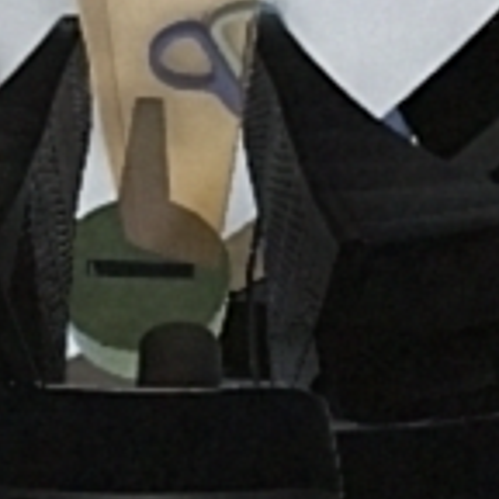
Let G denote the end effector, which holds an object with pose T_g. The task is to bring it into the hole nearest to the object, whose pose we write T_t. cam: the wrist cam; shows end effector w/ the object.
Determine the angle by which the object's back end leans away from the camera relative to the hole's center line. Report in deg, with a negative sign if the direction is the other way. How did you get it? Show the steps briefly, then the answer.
If it were straight, the object would be seen about 25° from end-on
It's seen about 18° from end-on
Its back end leans 25 - 18 = 7° nearer to the camera, so its leading end points further from the camera
So: -7
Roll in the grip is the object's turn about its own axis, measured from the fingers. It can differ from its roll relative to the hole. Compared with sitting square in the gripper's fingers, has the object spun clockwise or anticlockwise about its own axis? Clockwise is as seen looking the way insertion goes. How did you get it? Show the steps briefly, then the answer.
Across its leading end, its midline runs from [126, 240] to [216, 267]
Square in the fingers, that would run from [123, 253] to [218, 253]
So it's rolled about 19° clockwise
So: clockwise
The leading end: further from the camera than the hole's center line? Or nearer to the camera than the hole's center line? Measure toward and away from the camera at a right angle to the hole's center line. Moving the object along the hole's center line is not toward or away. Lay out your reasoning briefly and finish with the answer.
Leading end at [171, 254], hole at [140, 269]
Gap along the axis ≈ 20.2 mm
Pushed straight in, it lands at [171, 279]
Its miss has a component of 10.9 px nearer to the camera
Scale that way ≈ 2.65 px/mm
Offset = 10.9 / 2.65 = 4.1 mm
So: nearer
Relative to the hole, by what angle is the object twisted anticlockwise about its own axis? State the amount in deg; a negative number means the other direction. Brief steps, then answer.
Across its leading end, its midline runs from [126, 240] to [216, 267]
Matched to the hole, that would run from [123, 253] to [218, 254]
So it's rolled about 18° clockwise
So: -18
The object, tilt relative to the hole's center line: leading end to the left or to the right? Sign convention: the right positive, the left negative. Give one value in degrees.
+1
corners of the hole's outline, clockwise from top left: [91, 259], [190, 262], [190, 278], [90, 275]
